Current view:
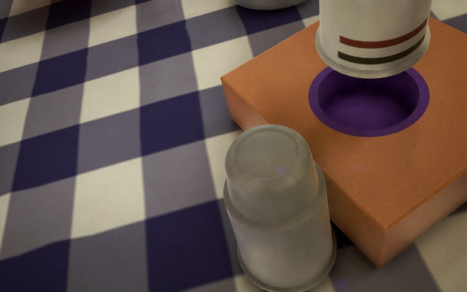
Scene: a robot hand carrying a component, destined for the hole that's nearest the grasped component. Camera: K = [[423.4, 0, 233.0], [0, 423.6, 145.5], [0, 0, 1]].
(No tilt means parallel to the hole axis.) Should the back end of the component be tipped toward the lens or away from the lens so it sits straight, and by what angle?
Away from the lens, 5°
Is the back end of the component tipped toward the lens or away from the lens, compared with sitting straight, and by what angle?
Toward the lens, 5°
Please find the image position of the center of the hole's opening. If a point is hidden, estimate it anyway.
(366, 92)
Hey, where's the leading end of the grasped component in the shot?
(370, 40)
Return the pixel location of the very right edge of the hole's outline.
(419, 94)
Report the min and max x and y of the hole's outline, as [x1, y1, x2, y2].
[317, 60, 419, 129]
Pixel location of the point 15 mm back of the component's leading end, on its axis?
(372, 11)
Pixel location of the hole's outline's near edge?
(364, 129)
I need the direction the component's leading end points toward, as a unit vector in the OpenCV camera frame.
[0.20, 0.56, 0.80]
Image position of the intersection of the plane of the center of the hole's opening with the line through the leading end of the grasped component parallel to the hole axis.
(367, 93)
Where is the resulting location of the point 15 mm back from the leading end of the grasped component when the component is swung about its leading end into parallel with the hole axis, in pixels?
(372, 9)
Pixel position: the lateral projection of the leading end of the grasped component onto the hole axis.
(370, 39)
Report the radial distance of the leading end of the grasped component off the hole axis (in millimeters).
1 mm
